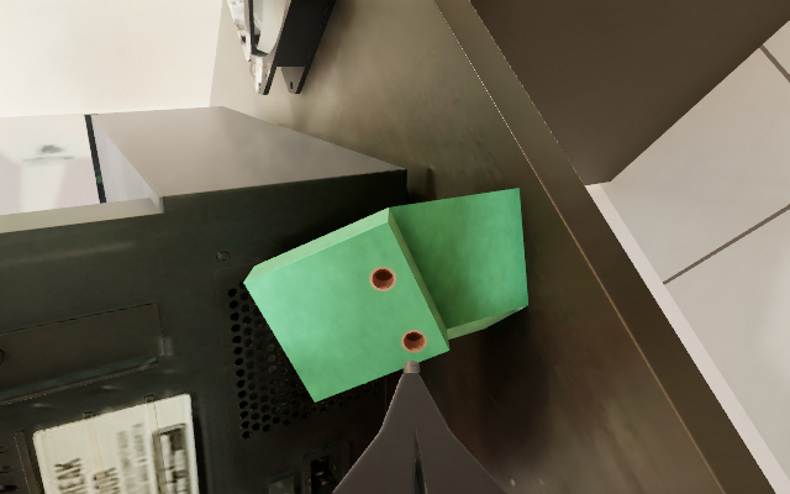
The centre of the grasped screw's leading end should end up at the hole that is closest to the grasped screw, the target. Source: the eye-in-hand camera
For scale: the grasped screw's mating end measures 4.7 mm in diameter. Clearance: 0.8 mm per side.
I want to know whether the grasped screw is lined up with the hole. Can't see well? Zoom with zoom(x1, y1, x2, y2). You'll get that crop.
zoom(350, 290, 480, 420)
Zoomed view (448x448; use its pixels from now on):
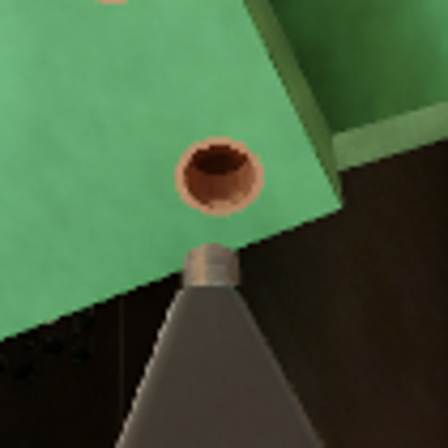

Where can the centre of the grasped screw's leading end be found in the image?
[211, 259]

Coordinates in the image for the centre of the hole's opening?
[219, 176]

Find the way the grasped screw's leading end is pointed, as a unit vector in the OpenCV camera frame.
[0.00, -0.48, 0.87]

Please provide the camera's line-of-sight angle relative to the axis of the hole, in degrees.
30 degrees

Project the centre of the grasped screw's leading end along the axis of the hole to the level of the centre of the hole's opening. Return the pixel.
[209, 195]

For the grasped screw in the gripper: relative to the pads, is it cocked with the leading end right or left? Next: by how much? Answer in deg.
Can't tell exactly from this view: somewhere between 23 degrees left and 6 degrees right. I'd look again from closer, or from another side.

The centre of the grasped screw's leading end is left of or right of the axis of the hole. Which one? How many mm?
left, 1.0 mm

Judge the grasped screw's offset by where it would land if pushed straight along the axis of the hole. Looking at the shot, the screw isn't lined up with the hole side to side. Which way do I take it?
Right

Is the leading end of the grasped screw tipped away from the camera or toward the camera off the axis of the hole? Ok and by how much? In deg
Unclear from this view: somewhere between 19 degrees toward and 16 degrees away. A closer look or another angle would help.

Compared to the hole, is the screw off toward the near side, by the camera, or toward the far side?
Toward the far side, 1.8 mm.

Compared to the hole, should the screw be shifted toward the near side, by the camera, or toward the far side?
Toward the near side, 1.8 mm.
